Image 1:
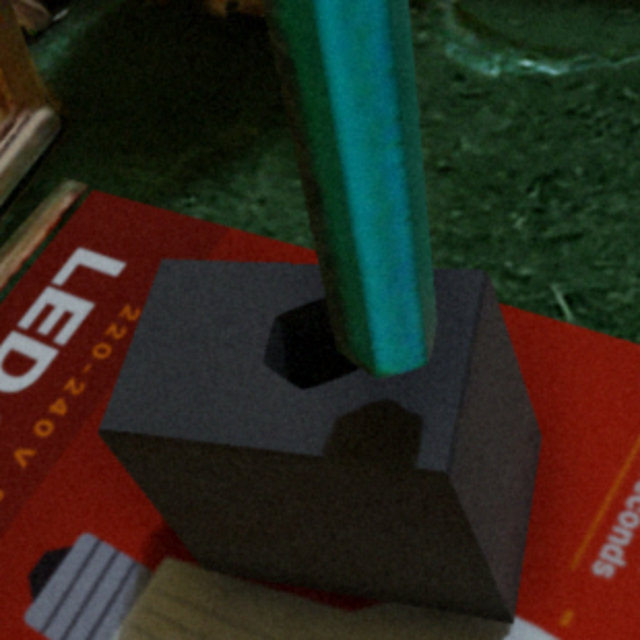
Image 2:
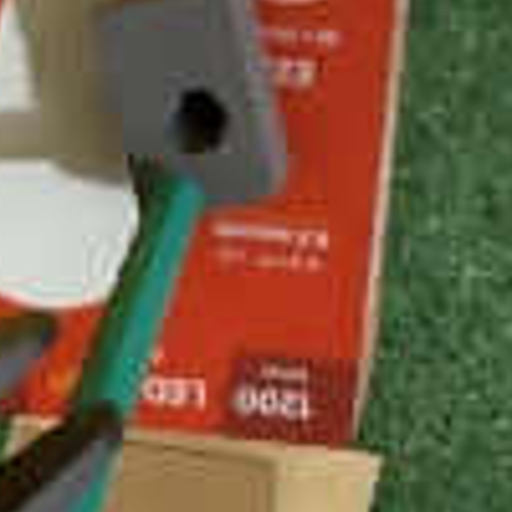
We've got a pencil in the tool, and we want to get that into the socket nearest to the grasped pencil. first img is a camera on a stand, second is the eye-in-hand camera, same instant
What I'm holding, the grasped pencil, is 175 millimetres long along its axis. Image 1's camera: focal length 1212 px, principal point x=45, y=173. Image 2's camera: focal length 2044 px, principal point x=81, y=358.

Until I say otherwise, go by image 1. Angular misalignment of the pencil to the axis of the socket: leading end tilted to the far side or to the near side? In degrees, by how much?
far side, 7.3°

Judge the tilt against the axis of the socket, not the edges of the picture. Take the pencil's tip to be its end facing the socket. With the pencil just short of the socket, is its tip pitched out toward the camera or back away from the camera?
Back away from the camera

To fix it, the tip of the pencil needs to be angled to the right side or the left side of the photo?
It needs to be angled to the right side.

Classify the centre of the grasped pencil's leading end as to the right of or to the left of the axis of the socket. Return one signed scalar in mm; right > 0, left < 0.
5.2

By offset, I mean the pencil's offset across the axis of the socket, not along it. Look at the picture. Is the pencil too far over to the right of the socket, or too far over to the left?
right

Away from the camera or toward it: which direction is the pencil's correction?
Away from the camera.

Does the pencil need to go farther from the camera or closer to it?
Farther from the camera, by 8.0 mm.
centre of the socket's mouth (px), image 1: x=315, y=342
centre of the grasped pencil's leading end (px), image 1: x=387, y=338
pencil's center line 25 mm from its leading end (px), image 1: x=355, y=129
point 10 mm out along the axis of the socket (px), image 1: x=280, y=272
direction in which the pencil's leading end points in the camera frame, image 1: [0.29, 0.61, 0.74]
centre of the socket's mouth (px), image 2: x=194, y=121
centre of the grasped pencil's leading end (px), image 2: x=175, y=198
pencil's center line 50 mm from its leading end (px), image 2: x=120, y=351
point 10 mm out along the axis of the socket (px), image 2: x=185, y=132
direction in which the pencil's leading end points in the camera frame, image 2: [0.17, -0.42, 0.89]
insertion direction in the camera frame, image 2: [0.18, -0.25, 0.95]
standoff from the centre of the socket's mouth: 7.3 mm
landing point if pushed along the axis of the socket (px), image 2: x=182, y=189
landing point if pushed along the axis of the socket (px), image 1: x=409, y=389
